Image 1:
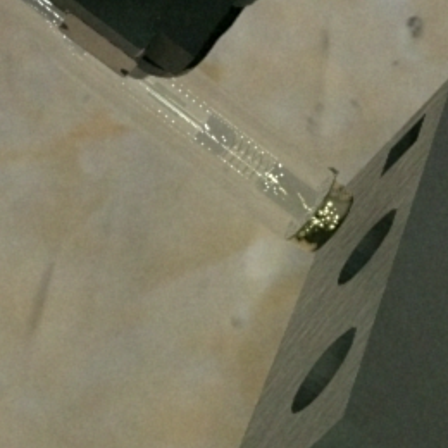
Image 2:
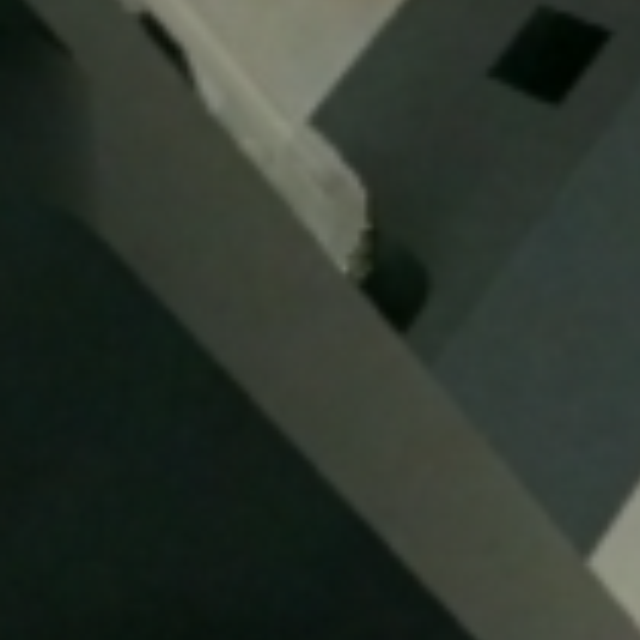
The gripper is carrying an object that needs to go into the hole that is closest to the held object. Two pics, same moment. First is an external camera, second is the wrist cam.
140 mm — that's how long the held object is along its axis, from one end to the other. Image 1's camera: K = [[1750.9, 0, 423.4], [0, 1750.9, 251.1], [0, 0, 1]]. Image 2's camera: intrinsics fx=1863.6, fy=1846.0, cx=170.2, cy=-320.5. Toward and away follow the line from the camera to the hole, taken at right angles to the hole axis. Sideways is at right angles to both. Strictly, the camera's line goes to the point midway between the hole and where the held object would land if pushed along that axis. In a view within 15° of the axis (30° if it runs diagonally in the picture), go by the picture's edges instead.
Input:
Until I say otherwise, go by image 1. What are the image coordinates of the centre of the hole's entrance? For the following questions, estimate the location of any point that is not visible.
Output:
[367, 246]

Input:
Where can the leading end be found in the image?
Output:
[335, 227]

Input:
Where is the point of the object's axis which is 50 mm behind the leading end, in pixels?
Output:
[96, 45]

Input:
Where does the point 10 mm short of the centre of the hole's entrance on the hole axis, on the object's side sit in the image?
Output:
[321, 211]

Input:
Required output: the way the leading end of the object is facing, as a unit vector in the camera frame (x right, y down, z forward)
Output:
[0.77, 0.59, 0.25]

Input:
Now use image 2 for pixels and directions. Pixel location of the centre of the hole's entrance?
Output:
[362, 298]

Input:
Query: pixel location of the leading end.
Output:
[332, 256]

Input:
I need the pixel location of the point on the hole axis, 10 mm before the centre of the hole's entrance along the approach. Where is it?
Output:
[319, 247]

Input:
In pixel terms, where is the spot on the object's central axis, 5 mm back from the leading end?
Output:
[311, 230]

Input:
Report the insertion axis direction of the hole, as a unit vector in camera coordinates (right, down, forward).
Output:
[0.50, 0.71, 0.50]

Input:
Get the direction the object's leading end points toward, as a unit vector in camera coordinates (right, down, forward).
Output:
[0.50, 0.70, 0.51]

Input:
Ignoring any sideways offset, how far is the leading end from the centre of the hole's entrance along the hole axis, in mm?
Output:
6 mm

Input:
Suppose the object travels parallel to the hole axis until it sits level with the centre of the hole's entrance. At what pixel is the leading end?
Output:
[358, 286]

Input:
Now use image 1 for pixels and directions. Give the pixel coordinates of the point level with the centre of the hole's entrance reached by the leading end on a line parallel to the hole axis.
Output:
[363, 248]

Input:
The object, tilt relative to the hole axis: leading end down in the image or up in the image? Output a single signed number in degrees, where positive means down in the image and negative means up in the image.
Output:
0

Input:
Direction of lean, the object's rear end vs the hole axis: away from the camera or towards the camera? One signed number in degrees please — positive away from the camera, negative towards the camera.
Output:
-1

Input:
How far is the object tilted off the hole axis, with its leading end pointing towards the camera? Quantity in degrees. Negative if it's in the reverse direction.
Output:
-1

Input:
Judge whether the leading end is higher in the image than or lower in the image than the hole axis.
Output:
lower

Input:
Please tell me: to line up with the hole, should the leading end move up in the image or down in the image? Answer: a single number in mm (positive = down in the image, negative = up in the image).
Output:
-1

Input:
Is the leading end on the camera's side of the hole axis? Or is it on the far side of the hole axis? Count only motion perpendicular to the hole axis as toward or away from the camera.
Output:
far side
